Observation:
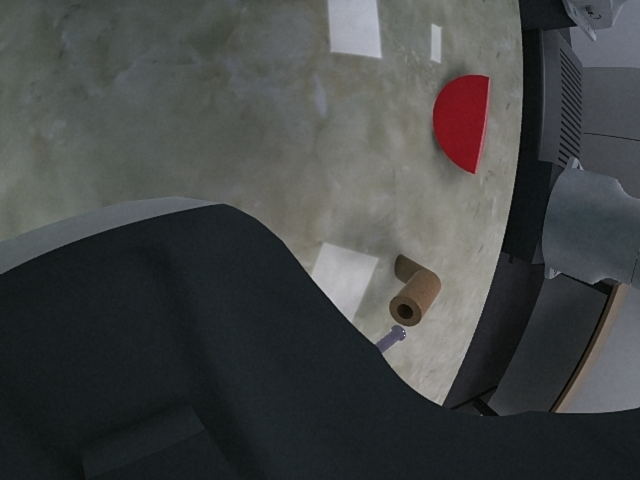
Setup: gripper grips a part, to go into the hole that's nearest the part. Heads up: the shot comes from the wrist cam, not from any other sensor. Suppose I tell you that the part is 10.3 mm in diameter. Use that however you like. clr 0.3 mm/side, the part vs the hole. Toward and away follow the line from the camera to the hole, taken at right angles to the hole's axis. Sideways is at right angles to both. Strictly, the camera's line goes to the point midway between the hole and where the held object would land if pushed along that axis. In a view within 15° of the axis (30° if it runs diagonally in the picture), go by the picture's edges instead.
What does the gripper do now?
Swing the part's tail end 10 degrees right and 4 degrees toward the camera, pivoting on its leading end. Move the part 4.9 mm left and 2.4 mm toward the camera. Then guide it straight in.
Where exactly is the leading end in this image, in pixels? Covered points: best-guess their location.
(399, 331)
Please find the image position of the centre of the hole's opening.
(405, 311)
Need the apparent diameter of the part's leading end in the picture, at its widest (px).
17 px
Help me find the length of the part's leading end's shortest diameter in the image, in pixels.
12 px
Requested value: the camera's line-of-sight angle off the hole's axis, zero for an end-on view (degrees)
41 degrees
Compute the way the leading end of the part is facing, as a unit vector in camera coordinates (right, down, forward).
[0.76, -0.27, 0.59]
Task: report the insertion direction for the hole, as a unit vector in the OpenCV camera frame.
[0.63, -0.32, 0.71]
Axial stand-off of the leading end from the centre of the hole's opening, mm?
13.7 mm
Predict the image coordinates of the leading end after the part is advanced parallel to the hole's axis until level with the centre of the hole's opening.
(409, 318)
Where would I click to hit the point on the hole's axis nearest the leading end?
(395, 323)
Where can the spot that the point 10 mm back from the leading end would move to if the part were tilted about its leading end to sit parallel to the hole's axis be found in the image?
(392, 341)
